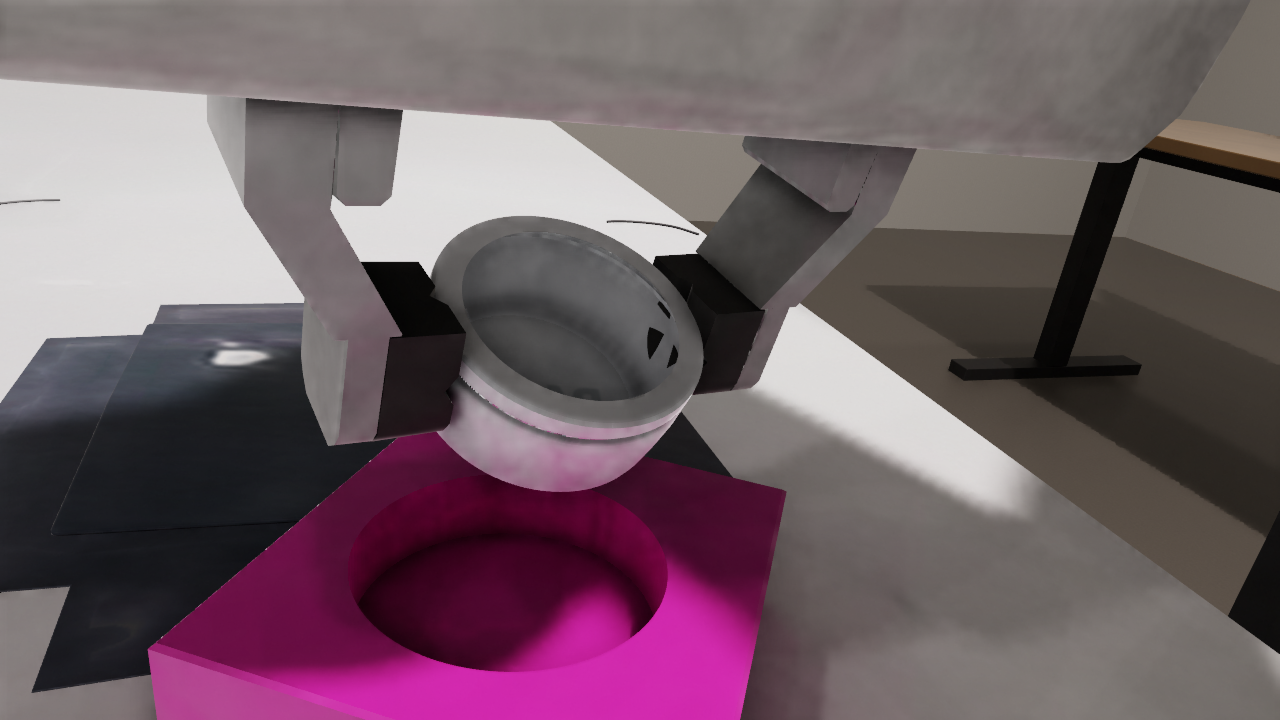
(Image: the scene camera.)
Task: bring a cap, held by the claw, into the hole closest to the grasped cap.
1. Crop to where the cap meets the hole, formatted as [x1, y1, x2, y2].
[70, 120, 670, 720]
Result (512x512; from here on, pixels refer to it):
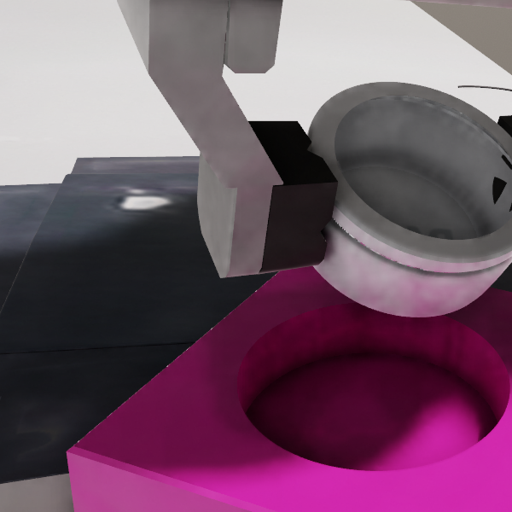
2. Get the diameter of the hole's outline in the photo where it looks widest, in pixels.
273
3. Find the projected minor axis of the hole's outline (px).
168
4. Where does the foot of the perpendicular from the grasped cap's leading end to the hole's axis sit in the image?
(383, 297)
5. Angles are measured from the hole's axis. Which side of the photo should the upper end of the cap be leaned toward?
The left.
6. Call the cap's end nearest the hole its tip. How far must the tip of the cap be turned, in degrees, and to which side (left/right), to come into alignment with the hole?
14 degrees, right
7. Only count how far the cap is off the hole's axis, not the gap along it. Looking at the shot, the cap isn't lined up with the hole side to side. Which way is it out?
Right
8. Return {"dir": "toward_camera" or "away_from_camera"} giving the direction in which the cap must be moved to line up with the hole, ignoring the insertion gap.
{"dir": "toward_camera"}
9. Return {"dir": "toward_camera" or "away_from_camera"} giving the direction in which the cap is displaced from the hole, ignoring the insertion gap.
{"dir": "away_from_camera"}
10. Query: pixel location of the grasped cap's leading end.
(396, 233)
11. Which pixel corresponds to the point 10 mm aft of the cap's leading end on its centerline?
(414, 197)
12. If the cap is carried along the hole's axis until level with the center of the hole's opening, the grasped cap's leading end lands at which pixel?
(391, 299)
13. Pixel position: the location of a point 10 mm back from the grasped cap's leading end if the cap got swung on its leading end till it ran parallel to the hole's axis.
(401, 182)
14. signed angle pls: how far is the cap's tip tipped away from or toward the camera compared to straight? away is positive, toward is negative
+23°
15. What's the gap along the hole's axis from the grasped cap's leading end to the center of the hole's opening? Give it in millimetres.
14 mm
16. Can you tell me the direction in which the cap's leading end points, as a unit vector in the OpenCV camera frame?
[-0.38, 0.64, 0.67]
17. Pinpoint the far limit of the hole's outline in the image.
(384, 302)
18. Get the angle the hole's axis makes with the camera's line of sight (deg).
53
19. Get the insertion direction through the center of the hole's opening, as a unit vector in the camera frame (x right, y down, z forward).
[-0.12, 0.91, 0.39]
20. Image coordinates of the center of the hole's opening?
(377, 372)
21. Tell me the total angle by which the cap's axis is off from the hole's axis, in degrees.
27
